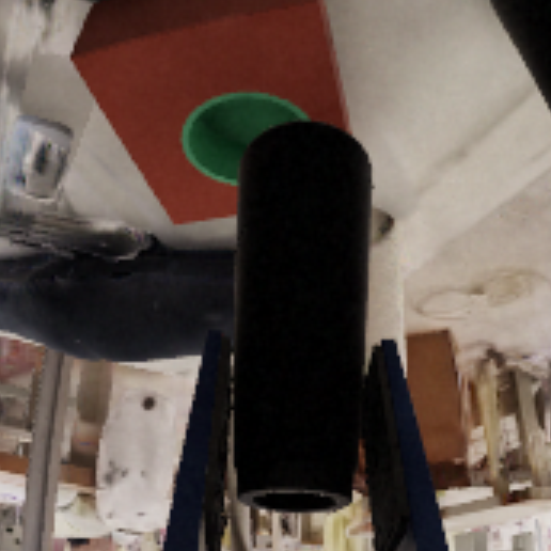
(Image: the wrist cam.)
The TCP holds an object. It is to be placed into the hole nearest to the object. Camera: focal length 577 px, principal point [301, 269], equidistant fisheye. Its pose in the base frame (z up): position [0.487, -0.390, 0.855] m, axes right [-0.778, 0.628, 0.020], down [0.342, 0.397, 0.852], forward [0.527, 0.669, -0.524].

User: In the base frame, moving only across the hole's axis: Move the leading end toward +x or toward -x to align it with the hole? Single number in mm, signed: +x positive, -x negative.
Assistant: 22.5
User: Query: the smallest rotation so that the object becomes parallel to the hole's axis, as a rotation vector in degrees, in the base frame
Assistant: [-5, 1, 0]
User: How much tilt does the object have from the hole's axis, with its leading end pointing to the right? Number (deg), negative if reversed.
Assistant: 3
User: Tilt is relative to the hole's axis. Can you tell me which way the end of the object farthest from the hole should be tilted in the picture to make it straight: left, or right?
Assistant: Right
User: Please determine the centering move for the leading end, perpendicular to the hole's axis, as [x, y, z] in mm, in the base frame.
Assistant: [22.5, -5.7, 0.0]
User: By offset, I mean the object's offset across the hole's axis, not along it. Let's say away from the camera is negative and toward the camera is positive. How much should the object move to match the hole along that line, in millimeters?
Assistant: -10.5 mm
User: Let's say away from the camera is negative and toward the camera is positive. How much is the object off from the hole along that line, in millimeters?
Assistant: +10.5 mm
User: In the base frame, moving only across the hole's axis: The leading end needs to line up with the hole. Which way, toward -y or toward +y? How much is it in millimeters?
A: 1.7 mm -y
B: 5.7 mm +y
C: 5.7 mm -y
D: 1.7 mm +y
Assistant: C
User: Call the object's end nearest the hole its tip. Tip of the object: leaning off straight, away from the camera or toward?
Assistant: Away
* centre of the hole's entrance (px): [249, 143]
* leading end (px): [306, 165]
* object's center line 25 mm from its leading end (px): [304, 219]
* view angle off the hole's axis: 46°
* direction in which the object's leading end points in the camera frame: [0.03, -0.81, 0.59]
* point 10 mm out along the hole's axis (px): [248, 162]
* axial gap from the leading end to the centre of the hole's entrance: 20.9 mm
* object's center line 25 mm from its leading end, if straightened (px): [308, 223]
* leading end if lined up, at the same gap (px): [247, 184]
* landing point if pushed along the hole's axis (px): [304, 124]
